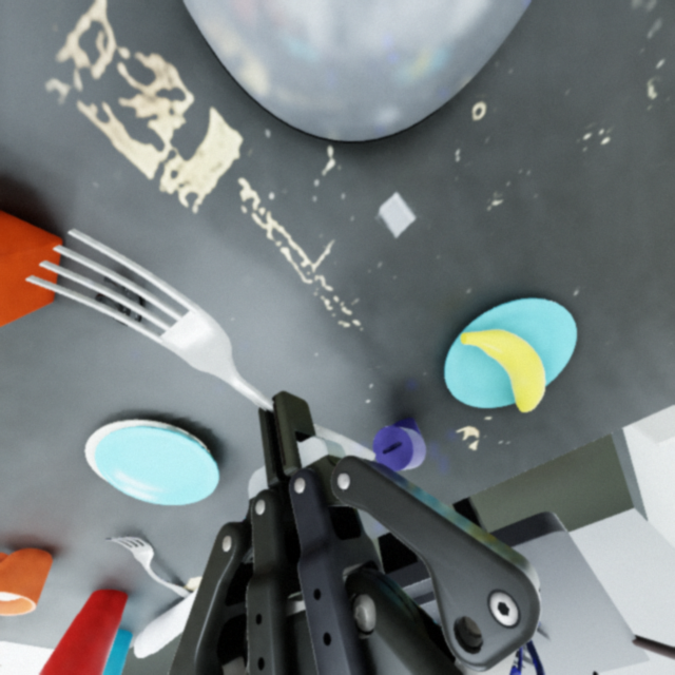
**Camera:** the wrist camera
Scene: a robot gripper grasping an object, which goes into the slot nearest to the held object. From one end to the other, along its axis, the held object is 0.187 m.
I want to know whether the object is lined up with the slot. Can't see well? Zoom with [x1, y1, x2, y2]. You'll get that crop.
[290, 410, 410, 530]
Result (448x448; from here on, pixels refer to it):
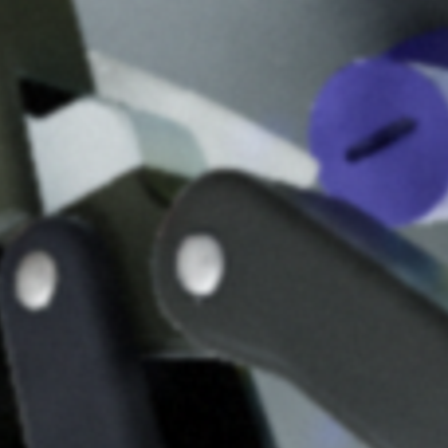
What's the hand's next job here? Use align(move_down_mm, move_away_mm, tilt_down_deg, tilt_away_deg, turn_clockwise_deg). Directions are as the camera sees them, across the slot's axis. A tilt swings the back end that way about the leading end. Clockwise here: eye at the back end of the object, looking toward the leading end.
align(-8.3, -10.1, 18, -6, 0)
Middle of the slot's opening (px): (379, 139)
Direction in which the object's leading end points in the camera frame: [0.57, 0.57, 0.59]
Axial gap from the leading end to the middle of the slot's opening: 19 mm
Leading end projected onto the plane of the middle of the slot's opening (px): (335, 186)
